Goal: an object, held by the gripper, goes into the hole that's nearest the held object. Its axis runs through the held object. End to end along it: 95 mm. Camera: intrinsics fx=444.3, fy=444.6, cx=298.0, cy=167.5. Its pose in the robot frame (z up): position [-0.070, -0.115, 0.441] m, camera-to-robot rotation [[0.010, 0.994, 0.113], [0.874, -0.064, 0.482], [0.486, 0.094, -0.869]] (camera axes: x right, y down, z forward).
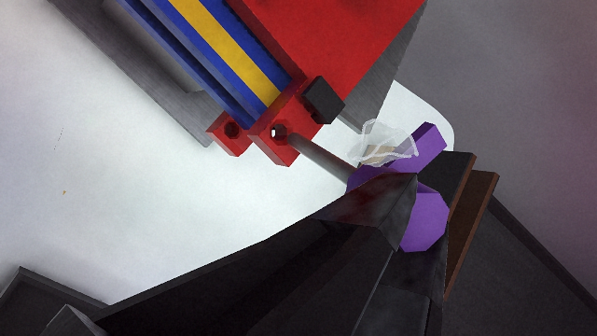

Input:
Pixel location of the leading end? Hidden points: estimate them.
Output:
[290, 136]
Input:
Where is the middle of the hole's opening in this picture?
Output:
[281, 132]
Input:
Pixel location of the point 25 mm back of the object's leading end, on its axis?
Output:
[312, 151]
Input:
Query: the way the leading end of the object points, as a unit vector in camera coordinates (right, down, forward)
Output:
[-0.36, -0.29, 0.89]
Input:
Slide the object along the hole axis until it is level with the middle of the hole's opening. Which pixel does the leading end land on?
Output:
[289, 136]
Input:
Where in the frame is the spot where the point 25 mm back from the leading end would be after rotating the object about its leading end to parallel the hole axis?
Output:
[320, 138]
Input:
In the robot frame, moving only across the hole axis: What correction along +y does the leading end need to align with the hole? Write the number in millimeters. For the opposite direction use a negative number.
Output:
-4
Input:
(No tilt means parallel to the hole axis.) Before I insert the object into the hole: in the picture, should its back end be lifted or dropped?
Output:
Lifted
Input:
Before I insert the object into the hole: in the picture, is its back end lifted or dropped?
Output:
Dropped
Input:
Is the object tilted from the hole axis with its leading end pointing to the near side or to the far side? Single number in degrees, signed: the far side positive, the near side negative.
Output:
+7
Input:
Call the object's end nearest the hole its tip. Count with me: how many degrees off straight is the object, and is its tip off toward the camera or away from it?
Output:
7 degrees, away from the camera.
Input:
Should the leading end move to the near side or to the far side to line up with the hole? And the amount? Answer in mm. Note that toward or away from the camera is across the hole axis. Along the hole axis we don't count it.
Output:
near side, 4 mm
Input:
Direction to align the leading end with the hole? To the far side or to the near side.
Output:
near side
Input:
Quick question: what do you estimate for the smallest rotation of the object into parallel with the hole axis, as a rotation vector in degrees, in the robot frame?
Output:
[-7, -11, 0]
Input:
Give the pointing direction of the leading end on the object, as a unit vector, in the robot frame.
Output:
[-0.19, 0.13, -0.97]
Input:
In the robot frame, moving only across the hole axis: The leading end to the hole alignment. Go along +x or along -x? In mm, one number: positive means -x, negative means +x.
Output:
+2
